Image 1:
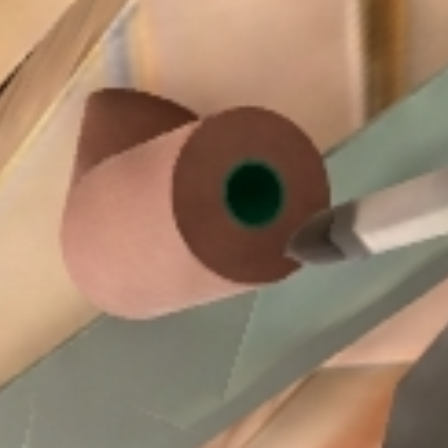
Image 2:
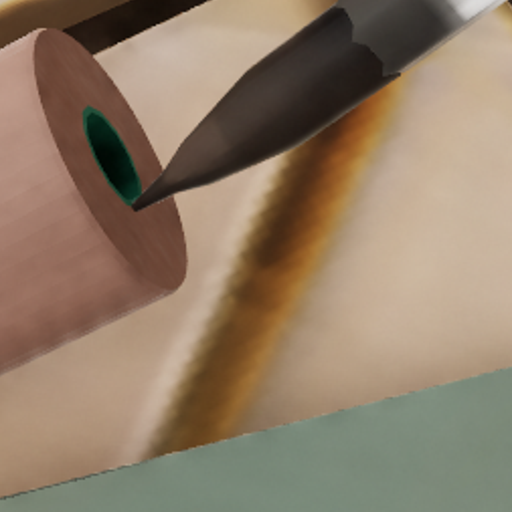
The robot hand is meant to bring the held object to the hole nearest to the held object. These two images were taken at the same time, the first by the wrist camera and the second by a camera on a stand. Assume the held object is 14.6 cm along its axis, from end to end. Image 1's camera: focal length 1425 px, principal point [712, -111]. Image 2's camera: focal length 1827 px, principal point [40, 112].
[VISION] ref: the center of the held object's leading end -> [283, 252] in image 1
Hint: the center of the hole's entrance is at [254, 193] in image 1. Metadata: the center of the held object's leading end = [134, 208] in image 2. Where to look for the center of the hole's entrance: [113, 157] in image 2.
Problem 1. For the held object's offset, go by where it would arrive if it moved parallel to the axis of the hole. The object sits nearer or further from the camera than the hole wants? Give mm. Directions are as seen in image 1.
Further, 0.6 mm.
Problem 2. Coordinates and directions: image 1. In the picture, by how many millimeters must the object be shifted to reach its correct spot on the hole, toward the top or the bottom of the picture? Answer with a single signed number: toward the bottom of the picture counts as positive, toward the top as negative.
-9.3 mm
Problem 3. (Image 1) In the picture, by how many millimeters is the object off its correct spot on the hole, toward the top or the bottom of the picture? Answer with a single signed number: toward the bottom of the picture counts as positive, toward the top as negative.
+9.3 mm
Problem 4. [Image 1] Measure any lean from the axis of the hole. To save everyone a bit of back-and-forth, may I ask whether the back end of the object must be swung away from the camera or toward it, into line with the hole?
Away
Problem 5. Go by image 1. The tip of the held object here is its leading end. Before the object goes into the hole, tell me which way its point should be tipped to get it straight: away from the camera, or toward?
Toward
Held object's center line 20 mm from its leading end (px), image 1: [342, 233]
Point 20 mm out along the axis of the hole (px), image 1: [332, 166]
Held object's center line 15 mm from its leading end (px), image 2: [273, 107]
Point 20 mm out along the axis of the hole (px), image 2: [312, 55]
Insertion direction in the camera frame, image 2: [-0.84, 0.44, 0.32]
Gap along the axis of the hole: 2.1 mm
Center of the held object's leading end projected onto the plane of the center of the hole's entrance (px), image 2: [113, 218]
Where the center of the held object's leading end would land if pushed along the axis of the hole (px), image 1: [275, 254]
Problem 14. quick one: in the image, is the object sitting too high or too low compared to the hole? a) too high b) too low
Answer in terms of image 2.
b
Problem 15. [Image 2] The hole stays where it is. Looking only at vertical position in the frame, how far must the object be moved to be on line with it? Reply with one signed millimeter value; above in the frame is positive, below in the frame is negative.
+4.8 mm
